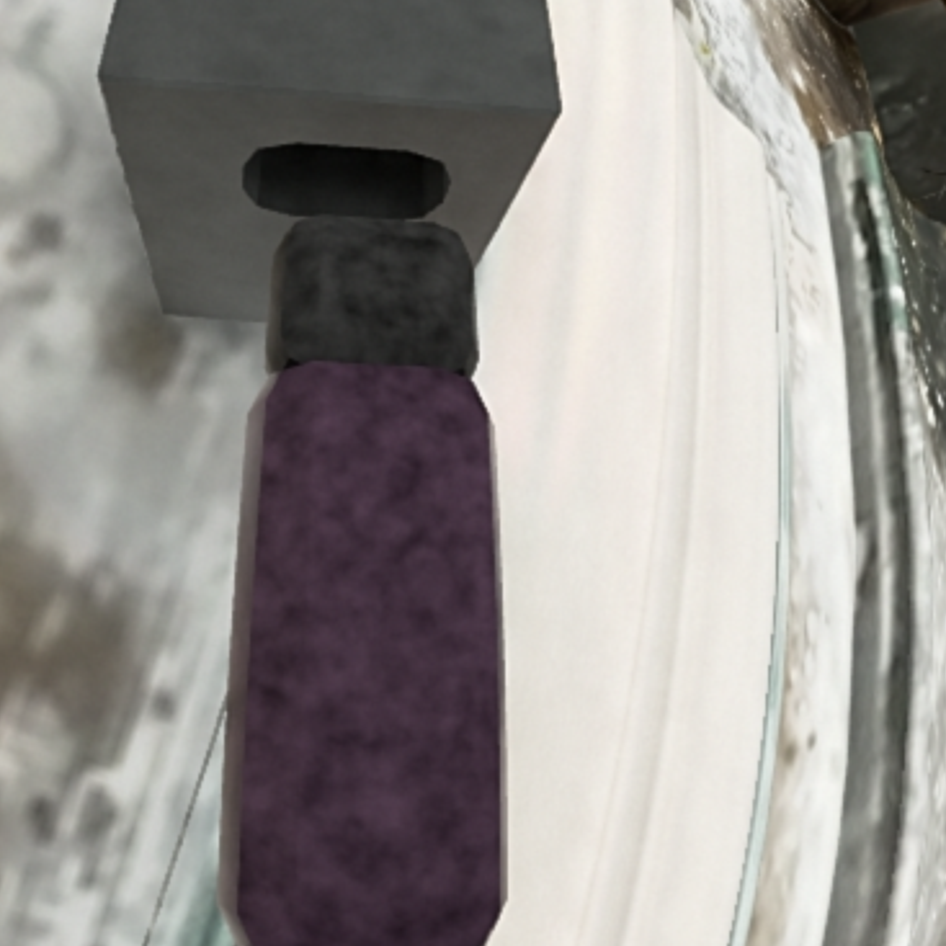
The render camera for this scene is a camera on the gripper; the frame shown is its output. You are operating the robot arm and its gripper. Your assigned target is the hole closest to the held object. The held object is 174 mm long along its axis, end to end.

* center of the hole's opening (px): (345, 185)
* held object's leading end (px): (372, 237)
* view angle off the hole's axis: 61°
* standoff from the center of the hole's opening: 9.7 mm
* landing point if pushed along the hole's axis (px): (373, 148)

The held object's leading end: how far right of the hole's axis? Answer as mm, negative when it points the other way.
2.8

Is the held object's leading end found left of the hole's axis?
no

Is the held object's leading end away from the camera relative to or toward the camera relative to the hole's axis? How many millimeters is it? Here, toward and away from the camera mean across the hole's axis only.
7.7 mm toward

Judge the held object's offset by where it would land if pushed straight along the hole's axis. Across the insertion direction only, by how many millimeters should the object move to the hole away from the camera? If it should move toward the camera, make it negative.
+7.7 mm

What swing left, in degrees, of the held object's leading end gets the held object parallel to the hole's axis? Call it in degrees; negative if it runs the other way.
0

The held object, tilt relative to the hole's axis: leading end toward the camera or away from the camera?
away

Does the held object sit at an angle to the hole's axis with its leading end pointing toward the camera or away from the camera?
away
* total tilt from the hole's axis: 7°
